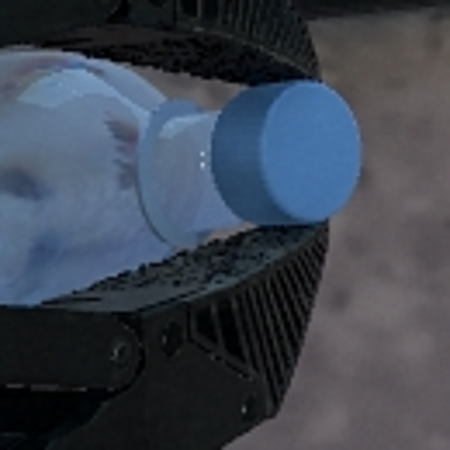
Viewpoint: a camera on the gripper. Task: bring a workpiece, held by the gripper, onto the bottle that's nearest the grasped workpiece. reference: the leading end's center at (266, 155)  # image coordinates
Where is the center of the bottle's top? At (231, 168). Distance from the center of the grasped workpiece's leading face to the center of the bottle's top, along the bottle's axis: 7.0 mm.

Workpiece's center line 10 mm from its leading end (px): (301, 152)
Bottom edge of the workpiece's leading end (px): (271, 225)
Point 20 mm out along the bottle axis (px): (319, 160)
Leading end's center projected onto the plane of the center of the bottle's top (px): (236, 158)
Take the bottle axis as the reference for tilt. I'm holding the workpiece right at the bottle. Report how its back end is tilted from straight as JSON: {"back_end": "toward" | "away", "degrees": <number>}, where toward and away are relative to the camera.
{"back_end": "toward", "degrees": 18}
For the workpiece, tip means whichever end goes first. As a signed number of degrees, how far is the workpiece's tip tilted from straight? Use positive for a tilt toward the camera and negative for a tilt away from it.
-18°
